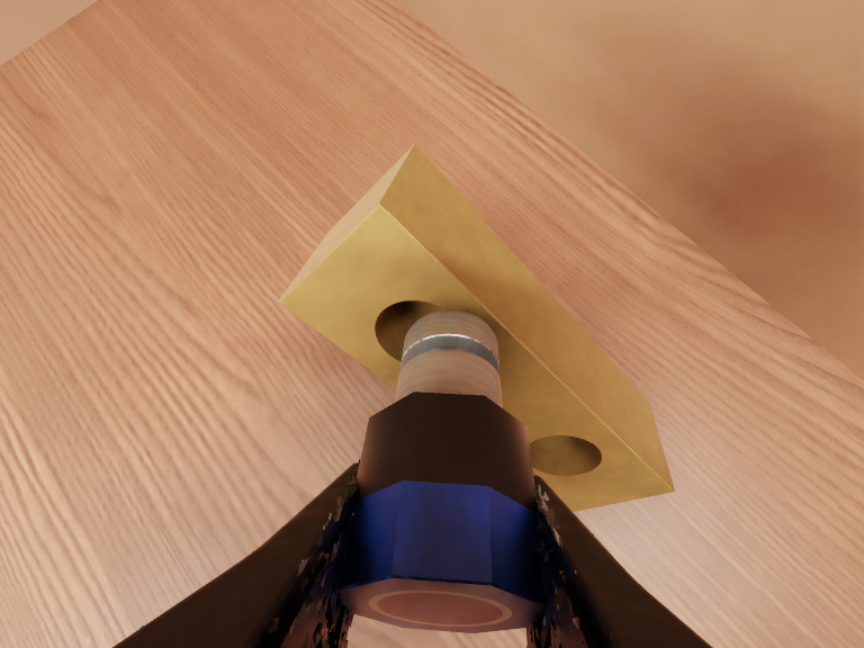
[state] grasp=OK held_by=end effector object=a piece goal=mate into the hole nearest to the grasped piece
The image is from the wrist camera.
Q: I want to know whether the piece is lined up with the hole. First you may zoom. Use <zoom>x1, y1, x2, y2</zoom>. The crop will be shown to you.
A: <zoom>260, 218, 690, 648</zoom>
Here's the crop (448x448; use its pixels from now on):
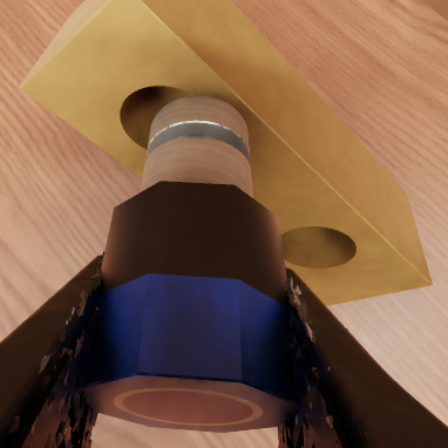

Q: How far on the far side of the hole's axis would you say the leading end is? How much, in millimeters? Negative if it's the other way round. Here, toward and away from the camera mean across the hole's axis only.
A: -3.2

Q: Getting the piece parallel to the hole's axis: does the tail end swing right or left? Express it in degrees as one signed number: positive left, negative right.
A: 6.0

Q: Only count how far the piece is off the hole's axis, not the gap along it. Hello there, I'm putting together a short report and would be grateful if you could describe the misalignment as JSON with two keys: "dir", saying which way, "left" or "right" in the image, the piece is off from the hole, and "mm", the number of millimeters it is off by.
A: {"dir": "right", "mm": 9.0}

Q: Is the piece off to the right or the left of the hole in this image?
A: The right

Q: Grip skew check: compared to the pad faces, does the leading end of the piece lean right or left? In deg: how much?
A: 0.6° left
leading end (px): (199, 129)
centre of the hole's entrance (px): (166, 123)
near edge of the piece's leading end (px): (208, 94)
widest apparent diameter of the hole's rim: 97 px
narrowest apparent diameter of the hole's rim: 68 px
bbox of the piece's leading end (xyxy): [152, 93, 246, 159]
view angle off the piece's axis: 45.7°
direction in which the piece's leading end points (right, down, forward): [0.06, -0.68, 0.73]
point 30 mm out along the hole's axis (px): (142, 213)
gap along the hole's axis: 2.4 mm
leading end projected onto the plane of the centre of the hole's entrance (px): (200, 123)
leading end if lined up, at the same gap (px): (165, 129)
